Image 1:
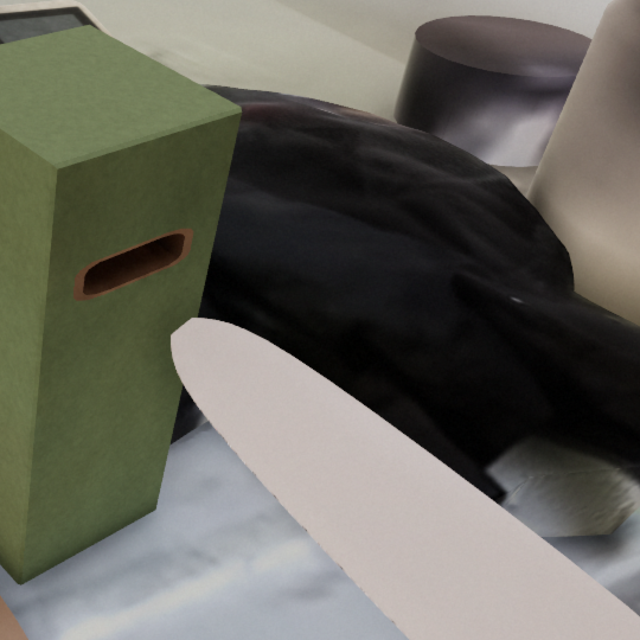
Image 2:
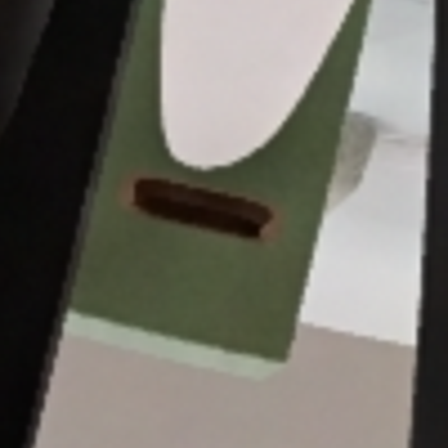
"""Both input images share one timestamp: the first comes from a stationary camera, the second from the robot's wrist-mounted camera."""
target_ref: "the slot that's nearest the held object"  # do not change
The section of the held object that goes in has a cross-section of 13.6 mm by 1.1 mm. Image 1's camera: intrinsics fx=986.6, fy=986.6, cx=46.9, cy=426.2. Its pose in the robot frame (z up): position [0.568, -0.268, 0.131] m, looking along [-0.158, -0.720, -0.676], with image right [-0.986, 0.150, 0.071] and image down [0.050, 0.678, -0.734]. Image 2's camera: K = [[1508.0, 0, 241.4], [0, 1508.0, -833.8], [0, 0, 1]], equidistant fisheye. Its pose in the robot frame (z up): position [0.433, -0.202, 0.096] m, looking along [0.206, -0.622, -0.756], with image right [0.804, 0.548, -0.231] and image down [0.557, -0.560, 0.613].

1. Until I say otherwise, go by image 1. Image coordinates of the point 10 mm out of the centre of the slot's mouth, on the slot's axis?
[186, 300]
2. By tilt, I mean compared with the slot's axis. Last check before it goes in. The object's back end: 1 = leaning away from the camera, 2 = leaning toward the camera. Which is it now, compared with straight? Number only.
1
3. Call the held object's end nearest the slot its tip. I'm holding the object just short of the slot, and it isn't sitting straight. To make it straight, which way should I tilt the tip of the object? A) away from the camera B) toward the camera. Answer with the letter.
A
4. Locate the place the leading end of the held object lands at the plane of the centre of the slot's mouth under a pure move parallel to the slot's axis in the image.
[131, 289]
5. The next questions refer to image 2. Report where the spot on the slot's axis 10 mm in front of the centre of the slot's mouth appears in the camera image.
[206, 194]
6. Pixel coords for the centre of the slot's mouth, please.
[201, 207]
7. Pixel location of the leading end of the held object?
[214, 162]
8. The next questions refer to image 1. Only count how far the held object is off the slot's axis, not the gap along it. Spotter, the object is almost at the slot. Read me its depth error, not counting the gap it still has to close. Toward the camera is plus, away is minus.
-2.9 mm
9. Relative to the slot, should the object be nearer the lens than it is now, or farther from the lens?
Nearer
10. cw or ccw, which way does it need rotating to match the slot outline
cw
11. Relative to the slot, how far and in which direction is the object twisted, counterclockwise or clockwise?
It's twisted 24.8° counterclockwise.
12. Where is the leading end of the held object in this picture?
[182, 327]
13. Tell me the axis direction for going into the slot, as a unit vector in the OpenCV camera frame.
[-0.61, -0.57, 0.55]
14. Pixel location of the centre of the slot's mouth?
[135, 263]
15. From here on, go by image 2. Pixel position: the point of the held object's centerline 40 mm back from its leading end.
[248, 43]
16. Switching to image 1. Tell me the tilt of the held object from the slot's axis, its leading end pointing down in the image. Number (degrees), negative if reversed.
-4.1
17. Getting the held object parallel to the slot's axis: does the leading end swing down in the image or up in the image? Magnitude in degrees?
down, 4.1°
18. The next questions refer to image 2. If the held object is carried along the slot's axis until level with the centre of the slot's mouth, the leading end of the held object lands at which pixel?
[208, 178]
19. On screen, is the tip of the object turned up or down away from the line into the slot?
down
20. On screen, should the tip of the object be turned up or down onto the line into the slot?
up
